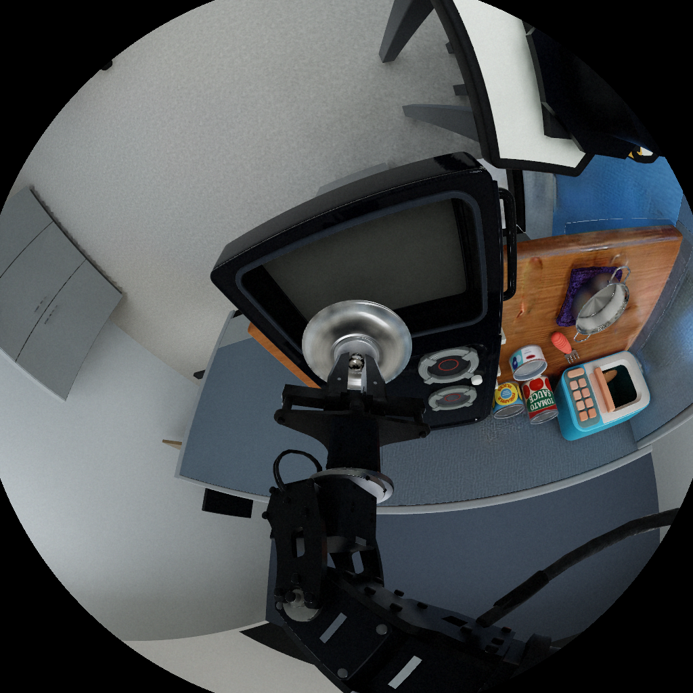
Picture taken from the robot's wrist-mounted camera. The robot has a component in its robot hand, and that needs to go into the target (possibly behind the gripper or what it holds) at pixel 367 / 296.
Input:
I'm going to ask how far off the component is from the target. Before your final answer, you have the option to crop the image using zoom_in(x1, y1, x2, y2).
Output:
zoom_in(120, 120, 520, 520)
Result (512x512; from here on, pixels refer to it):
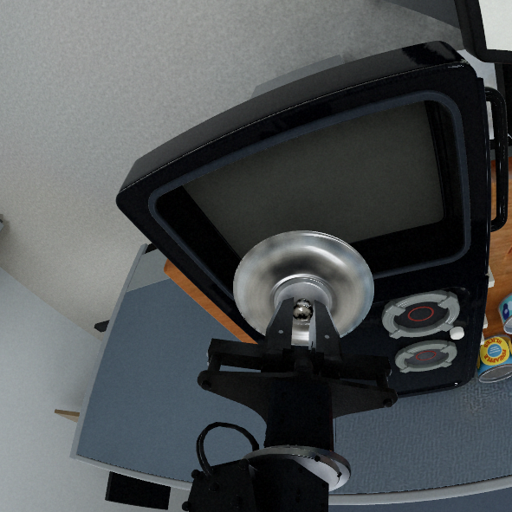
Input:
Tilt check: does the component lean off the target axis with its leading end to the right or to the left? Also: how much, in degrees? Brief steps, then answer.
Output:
Leading end at x=303, y=294
10 mm back along its center line: x=303, y=303
If it were straight, that would be at x=302, y=307
The difference has a component of 0.2 px to the right
At about 1.53 px/mm, that's 0.2 / 1.53 = 0.1 mm
Its rear end leans asin(0.1 / 10) = 1° that way, so its leading end points to the left
So: Left, 1°
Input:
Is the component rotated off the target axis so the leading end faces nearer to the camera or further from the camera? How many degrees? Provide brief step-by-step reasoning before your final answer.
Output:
If it were straight, the component would be seen about 54° from end-on
It's seen about 36° from end-on
Its rear end leans 54 - 36 = 18° nearer to the camera, so its leading end points further from the camera
So: Further, 18°
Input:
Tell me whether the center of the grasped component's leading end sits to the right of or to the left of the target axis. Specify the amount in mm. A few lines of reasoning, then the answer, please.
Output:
Leading end at x=303, y=294, target at x=316, y=225
Gap along the axis ≈ 47.8 mm
Pushed straight in, it lands at x=305, y=243
Its miss has a component of 10.8 px to the left
Scale that way ≈ 1.34 px/mm
Offset = 10.8 / 1.34 = 8.1 mm
So: Left, 8.1 mm
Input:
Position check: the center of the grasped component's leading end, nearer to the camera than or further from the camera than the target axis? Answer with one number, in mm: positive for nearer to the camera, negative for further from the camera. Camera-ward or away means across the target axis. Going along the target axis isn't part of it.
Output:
-19.2
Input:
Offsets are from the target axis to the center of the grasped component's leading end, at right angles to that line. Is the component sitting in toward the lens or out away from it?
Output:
out
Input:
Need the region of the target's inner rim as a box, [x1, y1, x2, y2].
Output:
[145, 94, 465, 304]
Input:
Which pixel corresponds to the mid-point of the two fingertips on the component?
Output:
x=301, y=313
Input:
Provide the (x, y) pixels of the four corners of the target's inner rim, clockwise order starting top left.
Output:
x=145, y=203, x=449, y=94, x=465, y=256, x=240, y=304
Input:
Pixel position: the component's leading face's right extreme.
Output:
x=373, y=296
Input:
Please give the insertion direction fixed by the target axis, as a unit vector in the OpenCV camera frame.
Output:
[0.06, -0.81, 0.59]
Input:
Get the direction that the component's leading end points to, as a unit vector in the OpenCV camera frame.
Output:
[0.05, -0.58, 0.81]
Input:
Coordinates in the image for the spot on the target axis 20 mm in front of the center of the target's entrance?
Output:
x=316, y=245
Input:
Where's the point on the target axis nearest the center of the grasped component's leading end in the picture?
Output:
x=316, y=277
